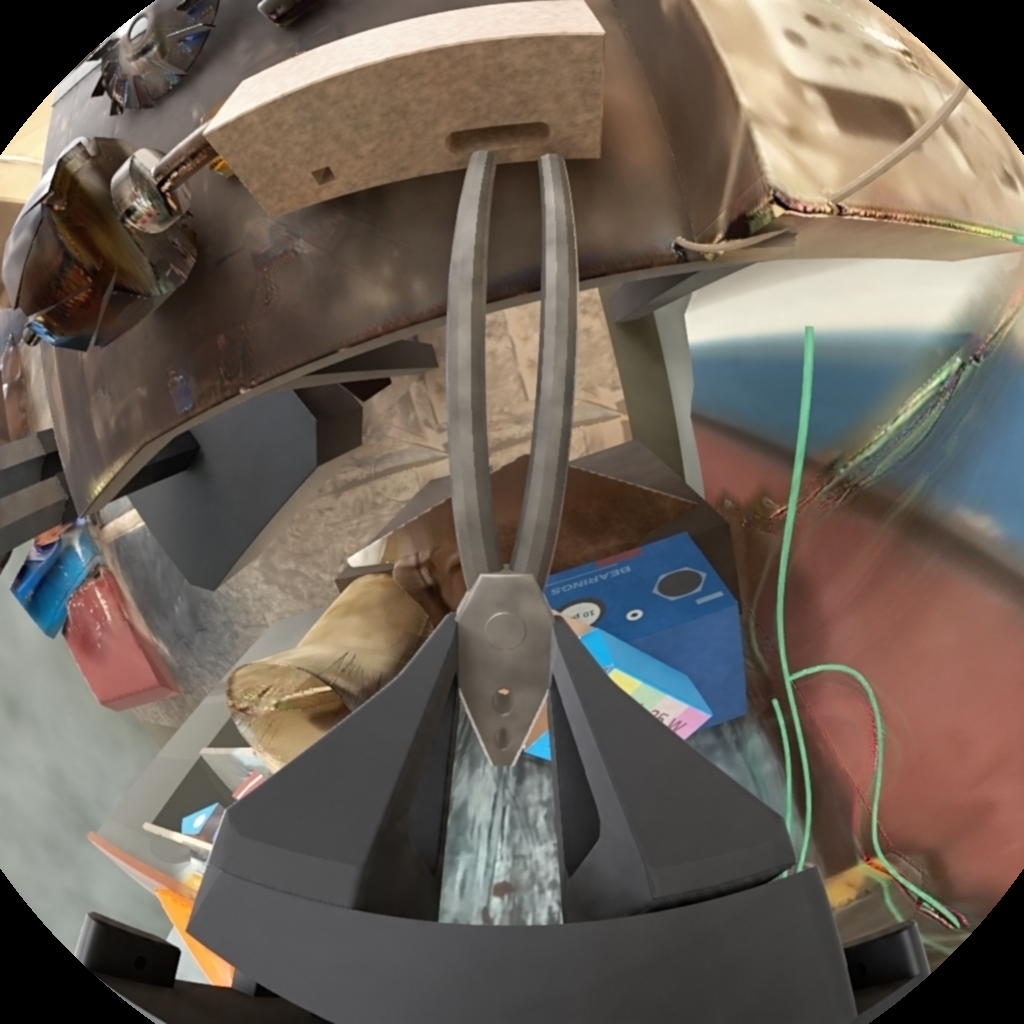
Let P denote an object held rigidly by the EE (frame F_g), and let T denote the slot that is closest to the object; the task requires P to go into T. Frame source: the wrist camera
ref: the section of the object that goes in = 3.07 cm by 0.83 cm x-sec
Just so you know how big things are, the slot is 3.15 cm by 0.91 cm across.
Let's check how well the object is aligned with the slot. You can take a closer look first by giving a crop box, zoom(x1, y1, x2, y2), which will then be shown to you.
zoom(210, 10, 750, 550)
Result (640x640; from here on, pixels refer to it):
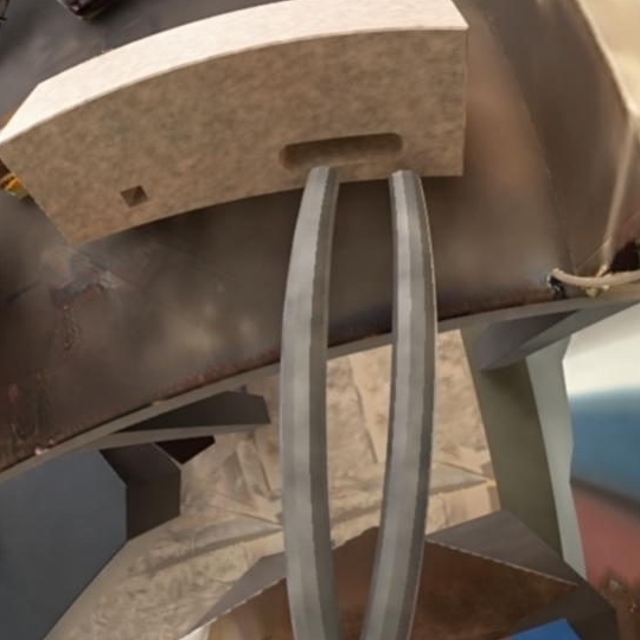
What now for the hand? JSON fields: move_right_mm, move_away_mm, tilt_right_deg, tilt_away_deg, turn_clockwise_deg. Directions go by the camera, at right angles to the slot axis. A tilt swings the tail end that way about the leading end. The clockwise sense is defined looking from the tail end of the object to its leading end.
{"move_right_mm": -4.9, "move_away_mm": -0.1, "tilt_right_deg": 4, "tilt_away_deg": -15, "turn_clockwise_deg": -8}
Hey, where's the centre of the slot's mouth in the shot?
[342, 151]
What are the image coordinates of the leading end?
[364, 175]
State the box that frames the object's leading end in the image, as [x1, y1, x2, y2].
[308, 165, 419, 186]
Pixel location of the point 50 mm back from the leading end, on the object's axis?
[358, 365]
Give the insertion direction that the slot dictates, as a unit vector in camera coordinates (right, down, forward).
[-0.03, -0.99, 0.13]
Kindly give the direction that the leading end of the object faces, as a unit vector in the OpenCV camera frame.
[0.03, -0.99, -0.13]
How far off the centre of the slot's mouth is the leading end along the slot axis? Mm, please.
11.4 mm
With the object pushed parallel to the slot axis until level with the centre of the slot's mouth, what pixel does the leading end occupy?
[362, 150]
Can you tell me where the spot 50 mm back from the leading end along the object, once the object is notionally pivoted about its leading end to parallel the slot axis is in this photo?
[376, 335]
